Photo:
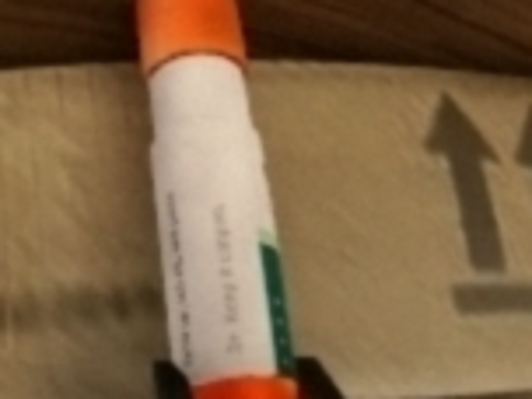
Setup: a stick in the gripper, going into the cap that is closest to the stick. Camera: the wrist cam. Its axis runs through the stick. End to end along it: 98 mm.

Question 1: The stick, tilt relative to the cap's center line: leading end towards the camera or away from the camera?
away

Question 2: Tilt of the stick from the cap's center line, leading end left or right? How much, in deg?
1 degree left
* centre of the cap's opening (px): (196, 76)
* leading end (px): (196, 82)
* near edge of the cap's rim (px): (192, 51)
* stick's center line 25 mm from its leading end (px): (208, 166)
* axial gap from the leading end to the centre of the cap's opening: 0.2 cm
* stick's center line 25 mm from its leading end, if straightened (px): (207, 171)
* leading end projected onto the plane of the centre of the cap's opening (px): (195, 76)
